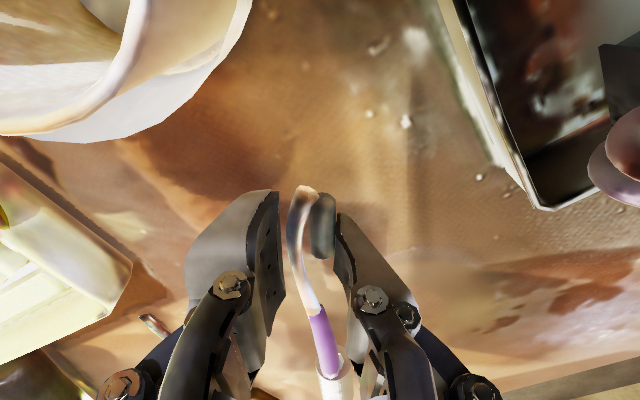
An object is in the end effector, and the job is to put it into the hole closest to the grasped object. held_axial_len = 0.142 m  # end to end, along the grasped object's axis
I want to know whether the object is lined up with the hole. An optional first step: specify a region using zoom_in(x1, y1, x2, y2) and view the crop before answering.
zoom_in(290, 300, 390, 400)
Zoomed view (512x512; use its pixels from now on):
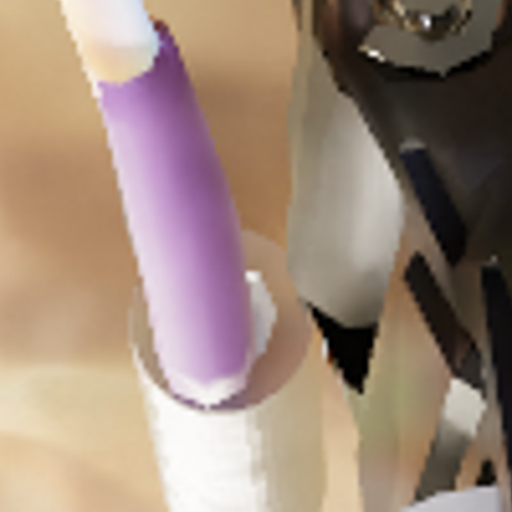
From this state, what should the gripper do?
Move the object 2.6 mm right and 4.8 mm to the far side. Then guide it straight in.
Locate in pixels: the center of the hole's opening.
(221, 314)
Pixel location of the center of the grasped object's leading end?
(207, 352)
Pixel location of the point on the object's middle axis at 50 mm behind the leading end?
(169, 126)
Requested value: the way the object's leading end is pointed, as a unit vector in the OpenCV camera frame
[0.10, 0.82, 0.56]
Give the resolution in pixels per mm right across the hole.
7.6
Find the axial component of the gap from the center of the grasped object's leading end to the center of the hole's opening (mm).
0.7 mm
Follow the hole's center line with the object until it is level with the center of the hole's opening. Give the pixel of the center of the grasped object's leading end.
(207, 355)
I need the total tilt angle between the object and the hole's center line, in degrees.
1°
